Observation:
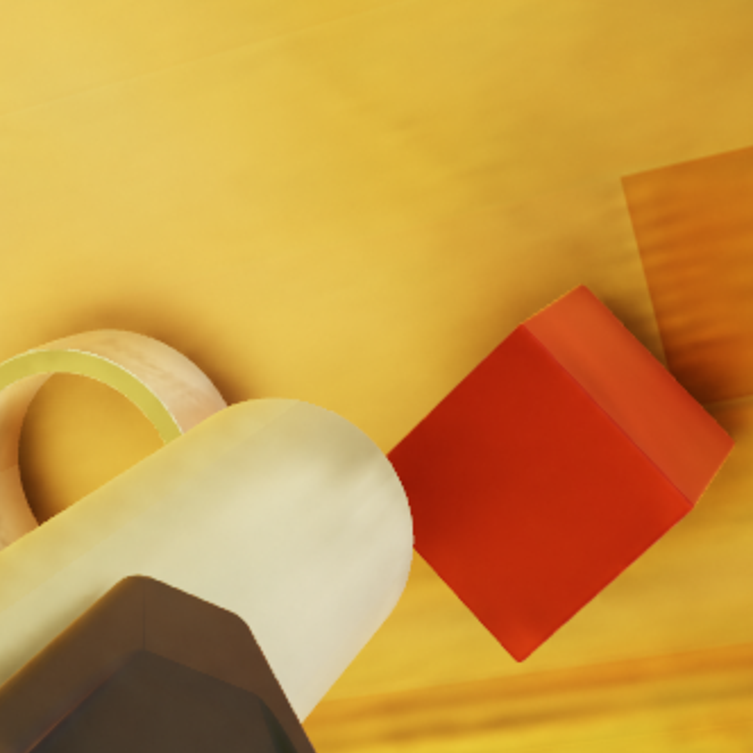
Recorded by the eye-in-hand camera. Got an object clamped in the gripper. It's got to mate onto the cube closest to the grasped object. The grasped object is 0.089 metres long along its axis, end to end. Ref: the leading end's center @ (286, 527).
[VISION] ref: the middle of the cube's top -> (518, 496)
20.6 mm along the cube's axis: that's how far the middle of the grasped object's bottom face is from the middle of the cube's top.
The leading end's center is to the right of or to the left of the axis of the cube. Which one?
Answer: Left
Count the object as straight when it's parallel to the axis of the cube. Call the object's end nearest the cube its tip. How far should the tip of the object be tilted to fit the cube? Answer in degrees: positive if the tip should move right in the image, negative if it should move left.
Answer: +4°
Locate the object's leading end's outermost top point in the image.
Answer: (285, 395)
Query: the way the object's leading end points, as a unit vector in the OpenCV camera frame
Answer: [0.29, -0.11, 0.95]
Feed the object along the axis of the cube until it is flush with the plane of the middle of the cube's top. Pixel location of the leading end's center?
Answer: (352, 481)
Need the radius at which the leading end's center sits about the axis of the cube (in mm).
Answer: 20 mm
